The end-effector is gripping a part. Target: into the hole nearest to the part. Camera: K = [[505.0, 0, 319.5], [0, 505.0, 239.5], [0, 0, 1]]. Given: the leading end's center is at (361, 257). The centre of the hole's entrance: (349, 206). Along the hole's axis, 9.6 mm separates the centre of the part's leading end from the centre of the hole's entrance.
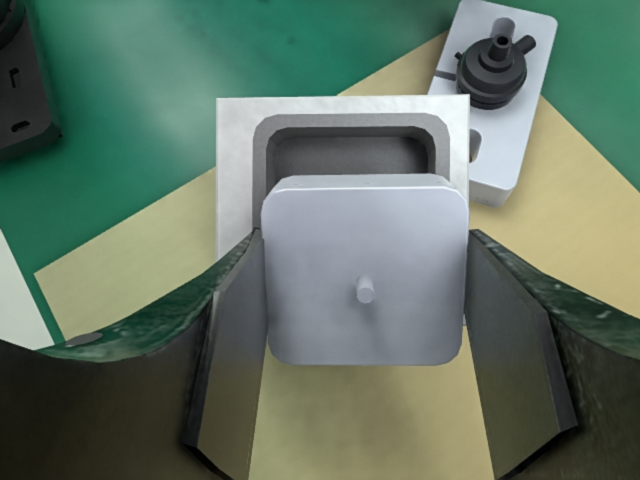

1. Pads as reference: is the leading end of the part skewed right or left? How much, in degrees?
0°
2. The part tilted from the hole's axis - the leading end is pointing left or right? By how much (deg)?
left, 2°
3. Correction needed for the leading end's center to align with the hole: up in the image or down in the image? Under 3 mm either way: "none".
up
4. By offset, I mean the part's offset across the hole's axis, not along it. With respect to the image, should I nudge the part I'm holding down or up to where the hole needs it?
up
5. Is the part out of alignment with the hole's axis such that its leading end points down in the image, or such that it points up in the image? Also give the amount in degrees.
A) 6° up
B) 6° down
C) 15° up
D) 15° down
C
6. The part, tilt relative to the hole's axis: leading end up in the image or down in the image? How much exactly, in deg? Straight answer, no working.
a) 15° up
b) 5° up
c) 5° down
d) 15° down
a
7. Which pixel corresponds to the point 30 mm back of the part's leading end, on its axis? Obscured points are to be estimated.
(365, 294)
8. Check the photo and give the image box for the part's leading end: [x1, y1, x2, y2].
[270, 173, 454, 333]
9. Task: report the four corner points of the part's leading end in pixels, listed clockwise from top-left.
(270, 175), (454, 173), (446, 333), (277, 332)
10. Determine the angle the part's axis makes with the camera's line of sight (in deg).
18°
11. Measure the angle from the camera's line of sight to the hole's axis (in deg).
3°
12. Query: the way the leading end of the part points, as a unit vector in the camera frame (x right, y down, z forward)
[0.05, -0.28, 0.96]
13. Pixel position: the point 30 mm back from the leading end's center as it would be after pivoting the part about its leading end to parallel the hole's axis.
(362, 262)
